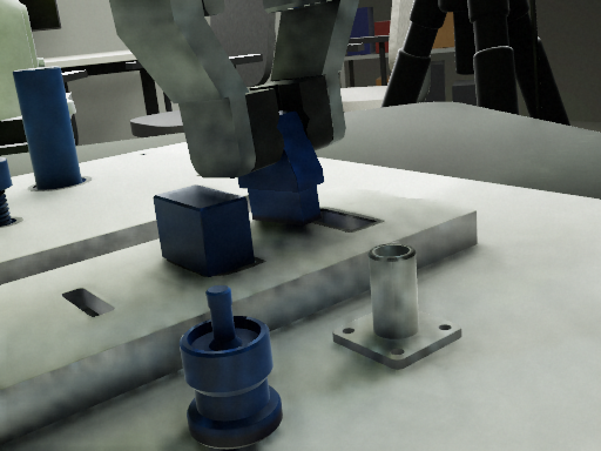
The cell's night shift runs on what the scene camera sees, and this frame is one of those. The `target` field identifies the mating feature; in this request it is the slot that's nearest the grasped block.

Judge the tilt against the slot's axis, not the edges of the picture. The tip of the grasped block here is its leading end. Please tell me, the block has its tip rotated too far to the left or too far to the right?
Too far to the right.
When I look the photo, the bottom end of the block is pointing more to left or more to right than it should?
right
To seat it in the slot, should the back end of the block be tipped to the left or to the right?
right
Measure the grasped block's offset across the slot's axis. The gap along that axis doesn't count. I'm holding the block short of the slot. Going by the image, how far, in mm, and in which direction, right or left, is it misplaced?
12.5 mm, left
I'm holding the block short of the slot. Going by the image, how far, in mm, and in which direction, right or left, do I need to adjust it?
12.5 mm, right
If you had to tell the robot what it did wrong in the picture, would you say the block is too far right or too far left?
I'd say it's too far left.
